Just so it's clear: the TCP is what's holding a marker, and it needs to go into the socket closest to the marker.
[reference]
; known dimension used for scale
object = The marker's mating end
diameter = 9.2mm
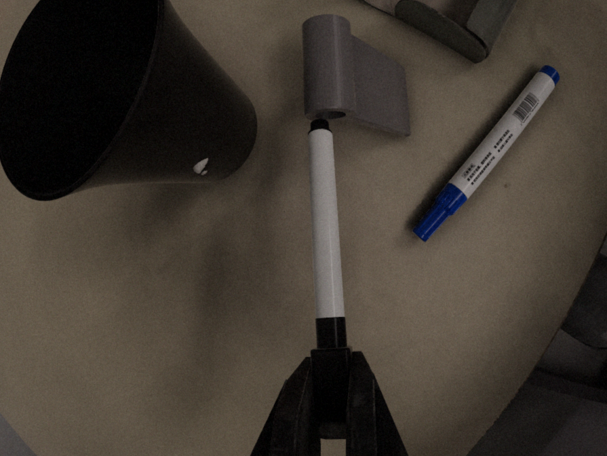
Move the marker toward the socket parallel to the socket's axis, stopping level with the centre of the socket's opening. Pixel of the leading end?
(319, 115)
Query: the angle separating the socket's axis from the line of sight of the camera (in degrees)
74.9 deg
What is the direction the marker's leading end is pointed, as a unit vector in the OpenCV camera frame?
[-0.07, -0.95, 0.31]
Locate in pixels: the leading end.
(319, 123)
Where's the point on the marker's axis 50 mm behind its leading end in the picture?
(326, 252)
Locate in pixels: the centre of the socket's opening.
(330, 115)
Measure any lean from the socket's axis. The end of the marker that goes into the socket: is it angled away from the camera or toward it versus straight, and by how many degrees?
Away from the camera, 19.6°
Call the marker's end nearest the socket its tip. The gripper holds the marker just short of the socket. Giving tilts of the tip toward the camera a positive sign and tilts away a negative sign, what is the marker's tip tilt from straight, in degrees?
-19.6°
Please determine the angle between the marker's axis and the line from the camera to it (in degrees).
56.6 deg
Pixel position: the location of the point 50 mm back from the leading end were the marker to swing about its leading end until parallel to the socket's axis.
(326, 254)
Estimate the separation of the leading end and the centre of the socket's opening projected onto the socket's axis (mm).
3.4 mm
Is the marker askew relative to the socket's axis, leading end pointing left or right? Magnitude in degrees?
Left, 0.3 deg
